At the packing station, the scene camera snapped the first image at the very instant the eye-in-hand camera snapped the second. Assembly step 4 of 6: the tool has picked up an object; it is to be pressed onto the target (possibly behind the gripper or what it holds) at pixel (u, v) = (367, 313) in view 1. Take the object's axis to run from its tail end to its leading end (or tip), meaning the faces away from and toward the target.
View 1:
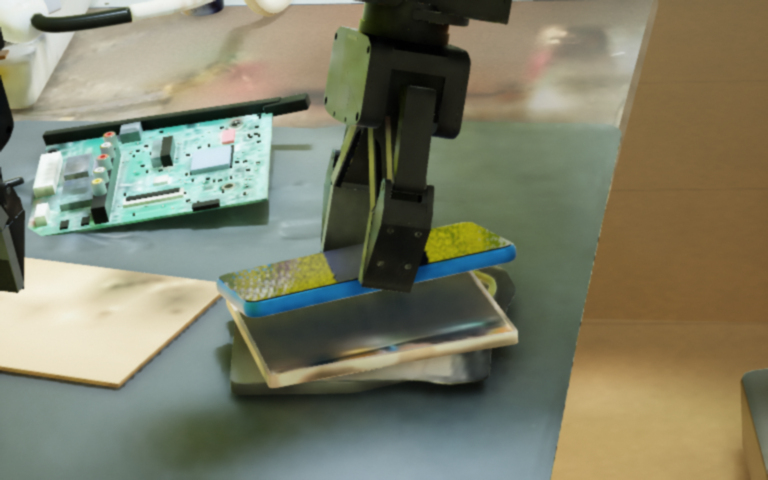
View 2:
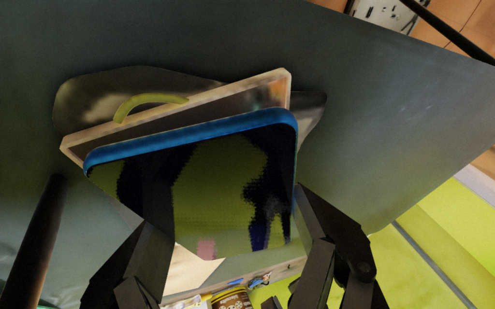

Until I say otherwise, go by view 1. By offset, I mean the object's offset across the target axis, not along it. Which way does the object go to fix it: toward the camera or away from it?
Away from the camera, 1.4 mm.
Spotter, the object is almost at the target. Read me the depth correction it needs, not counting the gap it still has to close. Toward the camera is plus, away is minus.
-1.4 mm
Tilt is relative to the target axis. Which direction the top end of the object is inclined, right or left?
It is inclined to the left.
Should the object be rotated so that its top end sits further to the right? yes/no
yes
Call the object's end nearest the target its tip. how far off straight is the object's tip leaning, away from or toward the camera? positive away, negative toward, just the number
-11°
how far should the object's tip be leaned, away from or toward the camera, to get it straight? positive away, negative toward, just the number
+11°
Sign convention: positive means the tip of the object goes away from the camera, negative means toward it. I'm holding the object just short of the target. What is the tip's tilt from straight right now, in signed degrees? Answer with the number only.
-11
